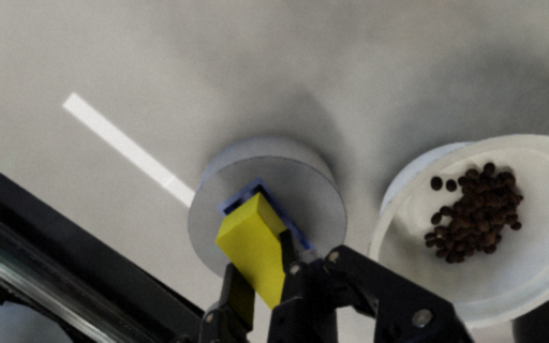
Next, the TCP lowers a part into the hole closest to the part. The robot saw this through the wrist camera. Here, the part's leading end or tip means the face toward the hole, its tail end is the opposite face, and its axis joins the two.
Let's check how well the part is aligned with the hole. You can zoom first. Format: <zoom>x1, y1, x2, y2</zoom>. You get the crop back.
<zoom>160, 100, 350, 290</zoom>
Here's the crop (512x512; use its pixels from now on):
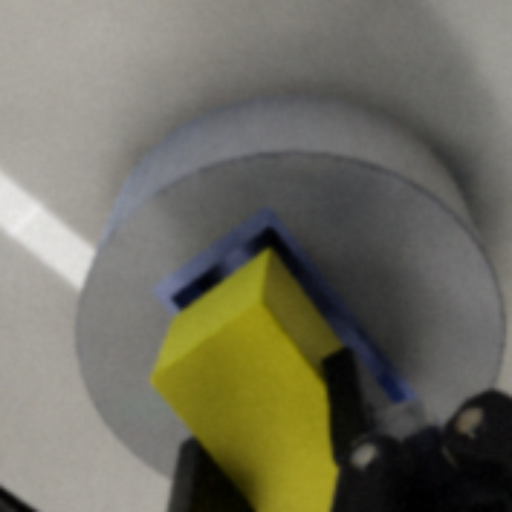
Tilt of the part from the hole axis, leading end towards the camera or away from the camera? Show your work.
If it were straight, the part would be seen about 37° from end-on
It's seen about 30° from end-on
Its tail end leans 37 - 30 = 7° towards the camera, so its leading end points away from the camera
Answer: Away
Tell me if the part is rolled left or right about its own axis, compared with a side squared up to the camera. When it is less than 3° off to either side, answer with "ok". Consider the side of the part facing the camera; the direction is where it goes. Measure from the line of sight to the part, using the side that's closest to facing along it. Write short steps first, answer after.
Across its leading end, its midline runs from [241, 405] to [344, 345]
Square to the camera, that would run from [230, 374] to [353, 376]
So it's rolled about 35° left
Answer: Left
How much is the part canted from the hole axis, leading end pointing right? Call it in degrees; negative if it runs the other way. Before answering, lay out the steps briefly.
Leading end at [292, 375]
20 mm back along its center line: [291, 422]
If it were straight, that would be at [293, 431]
The difference has a component of 1.8 px left
At about 4.62 px/mm, that's 1.8 / 4.62 = 0.4 mm
Its tail end leans asin(0.4 / 20) = 1° that way, so its leading end points right
Answer: 1
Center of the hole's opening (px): [292, 349]
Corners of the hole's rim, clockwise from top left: [164, 292], [273, 226], [411, 403], [310, 458]
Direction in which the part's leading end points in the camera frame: [-0.01, -0.31, 0.95]
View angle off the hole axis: 35°
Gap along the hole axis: 10.4 mm
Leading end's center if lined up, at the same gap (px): [292, 375]
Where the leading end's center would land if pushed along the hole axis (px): [291, 350]
